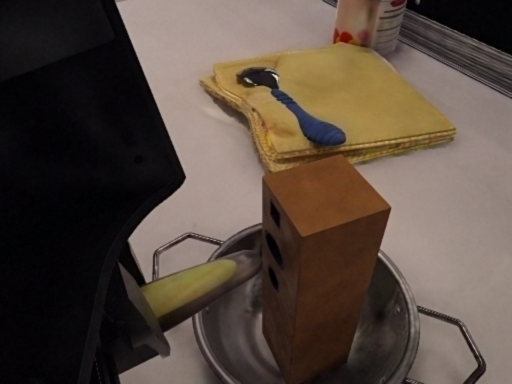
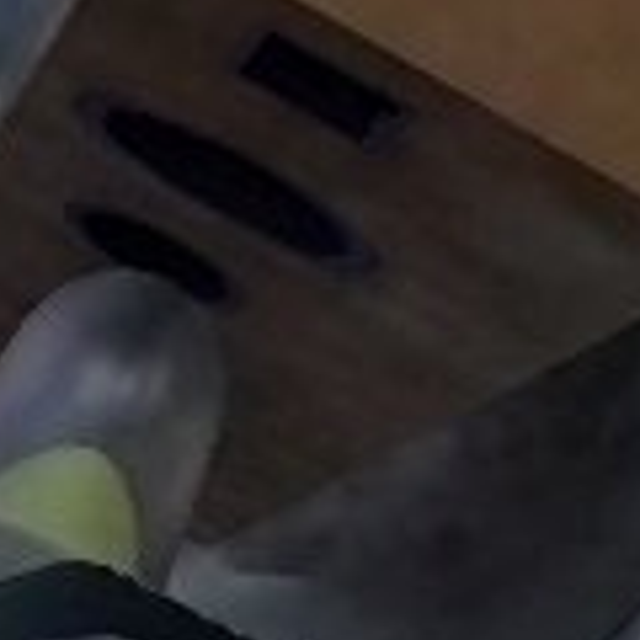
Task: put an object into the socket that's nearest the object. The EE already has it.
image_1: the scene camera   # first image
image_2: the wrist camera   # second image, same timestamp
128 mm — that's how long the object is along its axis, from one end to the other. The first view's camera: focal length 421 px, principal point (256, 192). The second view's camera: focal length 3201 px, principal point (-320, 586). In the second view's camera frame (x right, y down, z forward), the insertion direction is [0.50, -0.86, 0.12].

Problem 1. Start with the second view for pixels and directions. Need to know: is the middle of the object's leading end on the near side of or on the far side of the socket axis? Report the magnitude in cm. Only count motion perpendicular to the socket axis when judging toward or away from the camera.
0.2 cm to the far side
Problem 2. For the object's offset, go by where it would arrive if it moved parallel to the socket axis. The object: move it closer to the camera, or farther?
Closer
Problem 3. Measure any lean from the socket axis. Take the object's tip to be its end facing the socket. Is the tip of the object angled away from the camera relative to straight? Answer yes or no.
no
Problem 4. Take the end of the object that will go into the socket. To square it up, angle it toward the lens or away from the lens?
Away from the lens
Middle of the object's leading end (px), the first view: (261, 257)
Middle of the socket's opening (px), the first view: (274, 249)
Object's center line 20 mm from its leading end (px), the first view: (208, 280)
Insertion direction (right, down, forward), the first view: [0.92, -0.27, 0.28]
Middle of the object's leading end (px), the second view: (171, 278)
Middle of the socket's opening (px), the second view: (226, 182)
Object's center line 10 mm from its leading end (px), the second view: (74, 461)
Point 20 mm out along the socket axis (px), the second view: (24, 541)
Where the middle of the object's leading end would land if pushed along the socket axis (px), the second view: (219, 193)
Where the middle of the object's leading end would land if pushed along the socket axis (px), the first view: (274, 253)
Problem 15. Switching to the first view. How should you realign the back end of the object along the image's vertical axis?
Tilt it up
